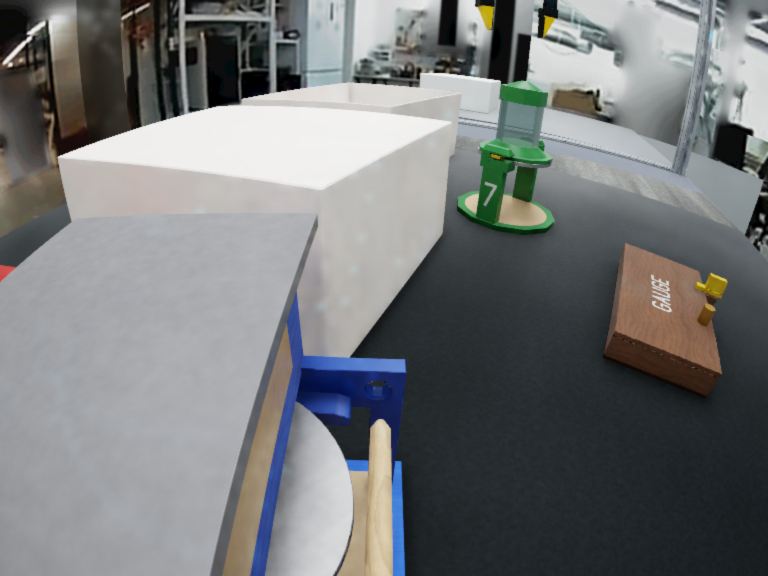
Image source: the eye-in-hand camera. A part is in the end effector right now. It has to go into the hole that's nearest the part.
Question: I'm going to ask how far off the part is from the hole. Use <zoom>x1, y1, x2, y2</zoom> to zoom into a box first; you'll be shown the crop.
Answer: <zoom>290, 340, 450, 500</zoom>
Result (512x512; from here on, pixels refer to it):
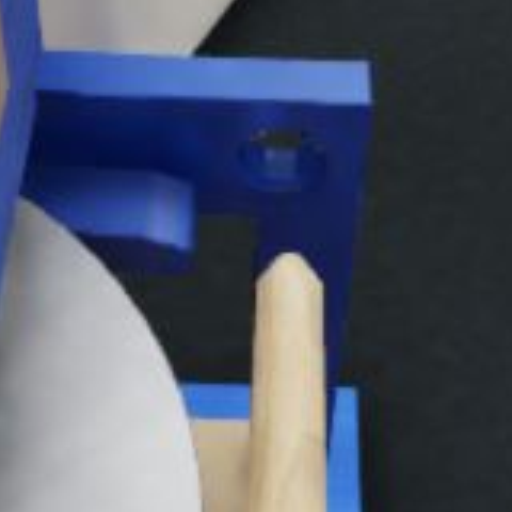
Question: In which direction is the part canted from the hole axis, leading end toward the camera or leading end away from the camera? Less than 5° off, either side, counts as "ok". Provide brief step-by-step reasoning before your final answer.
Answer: If it were straight, the part would be seen about 53° from end-on
It's seen about 41° from end-on
Its tail end leans 53 - 41 = 12° toward the camera, so its leading end points away from the camera
=> Away
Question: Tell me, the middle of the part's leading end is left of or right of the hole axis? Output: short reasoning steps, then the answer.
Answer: Leading end at [289, 261], hole at [282, 162]
Gap along the axis ≈ 11.5 mm
Pushed straight in, it lands at [290, 193]
Its miss has a component of 8.3 px right
Scale that way ≈ 7.63 px/mm
Offset = 8.3 / 7.63 = 1.1 mm
=> Right
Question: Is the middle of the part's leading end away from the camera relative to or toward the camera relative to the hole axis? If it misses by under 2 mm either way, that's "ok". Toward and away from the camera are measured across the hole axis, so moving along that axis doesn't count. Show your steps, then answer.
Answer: Leading end at [289, 261], hole at [282, 162]
Gap along the axis ≈ 11.5 mm
Pushed straight in, it lands at [290, 193]
Its miss has a component of 30.7 px away from the camera
Scale that way ≈ 4.89 px/mm
Offset = 30.7 / 4.89 = 6.3 mm
=> Away
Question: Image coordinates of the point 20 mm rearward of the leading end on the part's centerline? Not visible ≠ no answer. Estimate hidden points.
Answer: [288, 373]
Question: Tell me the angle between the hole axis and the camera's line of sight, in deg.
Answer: 49°
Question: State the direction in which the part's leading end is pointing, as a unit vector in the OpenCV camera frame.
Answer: [0.00, -0.37, 0.93]
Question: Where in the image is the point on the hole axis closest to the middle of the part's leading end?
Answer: [281, 231]
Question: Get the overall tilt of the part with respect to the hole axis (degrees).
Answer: 12°
